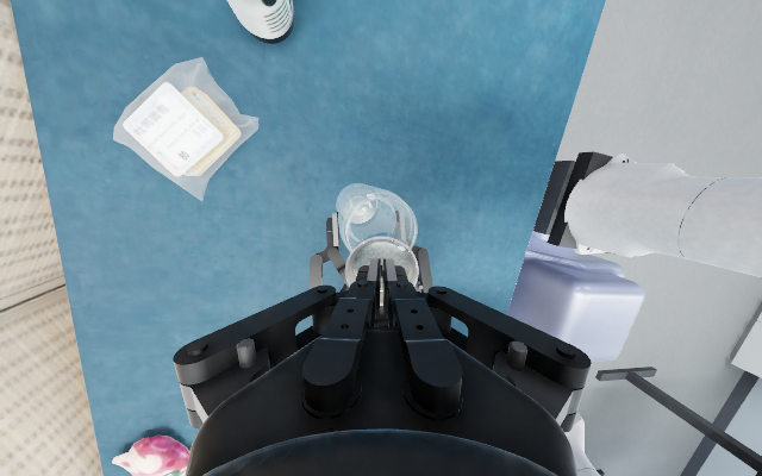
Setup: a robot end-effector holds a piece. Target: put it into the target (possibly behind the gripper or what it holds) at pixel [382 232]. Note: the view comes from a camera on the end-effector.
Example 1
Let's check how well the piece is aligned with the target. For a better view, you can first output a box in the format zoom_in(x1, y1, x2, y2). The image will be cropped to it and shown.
zoom_in(290, 130, 480, 320)
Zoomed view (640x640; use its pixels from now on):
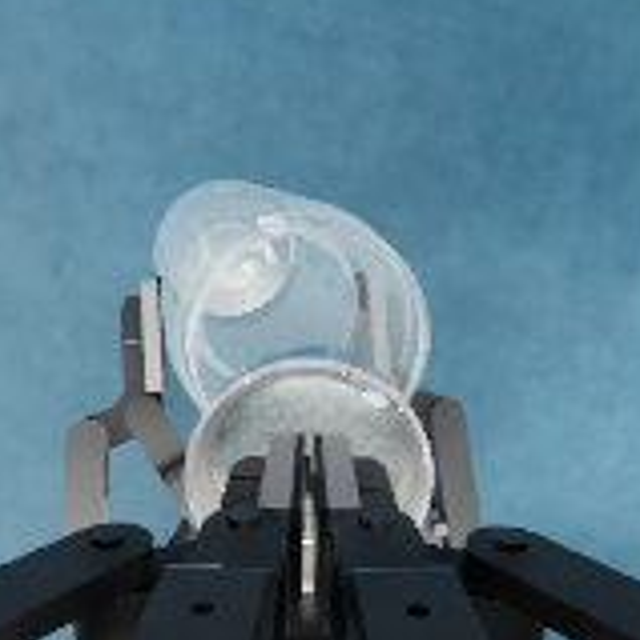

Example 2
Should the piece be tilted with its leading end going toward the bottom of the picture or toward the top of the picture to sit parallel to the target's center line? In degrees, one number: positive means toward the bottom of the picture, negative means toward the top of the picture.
-1.4

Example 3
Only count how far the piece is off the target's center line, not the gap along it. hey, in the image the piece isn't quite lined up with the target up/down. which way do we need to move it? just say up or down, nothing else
up

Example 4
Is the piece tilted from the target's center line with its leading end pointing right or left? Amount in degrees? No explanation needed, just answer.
12.1 deg right

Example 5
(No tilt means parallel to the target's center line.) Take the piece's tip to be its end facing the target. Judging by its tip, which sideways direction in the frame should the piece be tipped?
Left
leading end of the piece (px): (309, 443)
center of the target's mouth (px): (310, 345)
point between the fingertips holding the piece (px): (308, 492)
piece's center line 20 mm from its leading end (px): (308, 476)
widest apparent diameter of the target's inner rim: 222 px
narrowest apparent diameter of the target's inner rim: 209 px
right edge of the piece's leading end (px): (412, 443)
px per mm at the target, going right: 4.0

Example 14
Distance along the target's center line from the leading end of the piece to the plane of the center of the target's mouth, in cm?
Hard to tell at this size: roughly 0.00 to 2.00 cm. A closer look would settle it.
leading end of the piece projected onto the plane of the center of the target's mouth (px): (296, 421)
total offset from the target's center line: 1.98 cm
